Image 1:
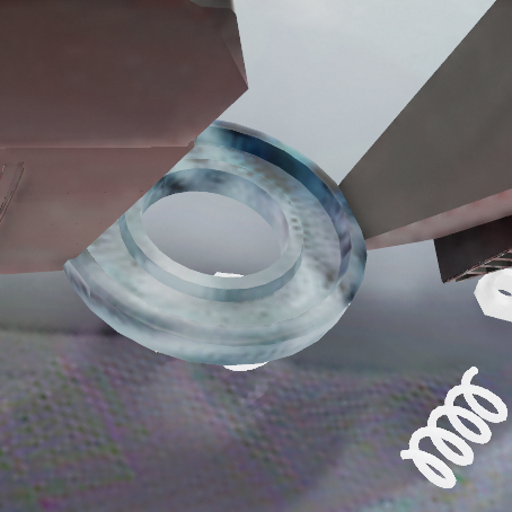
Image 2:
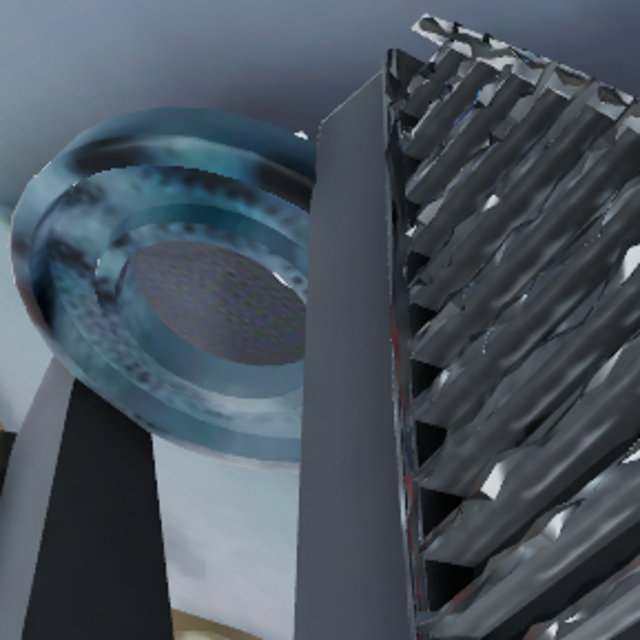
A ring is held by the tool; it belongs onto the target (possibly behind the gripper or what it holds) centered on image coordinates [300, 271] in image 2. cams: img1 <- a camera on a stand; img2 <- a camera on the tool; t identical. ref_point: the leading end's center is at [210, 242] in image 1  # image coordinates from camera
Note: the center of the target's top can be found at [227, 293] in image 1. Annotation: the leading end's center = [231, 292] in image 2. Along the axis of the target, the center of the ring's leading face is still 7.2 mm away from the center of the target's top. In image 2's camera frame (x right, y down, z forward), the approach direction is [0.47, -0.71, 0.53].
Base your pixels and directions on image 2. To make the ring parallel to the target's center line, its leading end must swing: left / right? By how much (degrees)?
right, 5°

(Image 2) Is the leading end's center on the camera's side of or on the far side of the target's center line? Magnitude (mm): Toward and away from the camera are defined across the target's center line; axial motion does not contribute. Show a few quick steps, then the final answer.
Image 2: leading end at [231, 292], target at [300, 271]
Image 1: leading end at [210, 242], target at [227, 293]
Let g be the gap along the axis, d the offset away from image 2's camera, and s the offset to the right in image 2
s ≈ -5.2 mm
In image 2 it looks 5.8 mm out along the axis: 0.83 g + 0.56 d + 0.02 s = 5.8
In image 1 it looks 7.9 mm out along the axis: 0.63 g - 0.44 d - 0.64 s = 7.9
Solving: g = 7.2 mm, d = -0.1 mm
Final answer: camera's side, 0.1 mm

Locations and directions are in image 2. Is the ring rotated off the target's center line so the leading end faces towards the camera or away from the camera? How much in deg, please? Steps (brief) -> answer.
If it were straight, the ring would be seen about 59° from end-on
It's seen about 49° from end-on
Its tail end leans 59 - 49 = 10° towards the camera, so its leading end points away from the camera
Final answer: away, 10°
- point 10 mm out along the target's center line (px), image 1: [228, 251]
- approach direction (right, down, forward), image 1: [-0.04, 0.60, 0.80]
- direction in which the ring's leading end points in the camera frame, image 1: [-0.23, 0.61, 0.76]
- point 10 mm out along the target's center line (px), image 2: [260, 338]
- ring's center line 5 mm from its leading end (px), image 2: [215, 324]
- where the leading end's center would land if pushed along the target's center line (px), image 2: [261, 246]
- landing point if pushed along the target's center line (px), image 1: [210, 272]
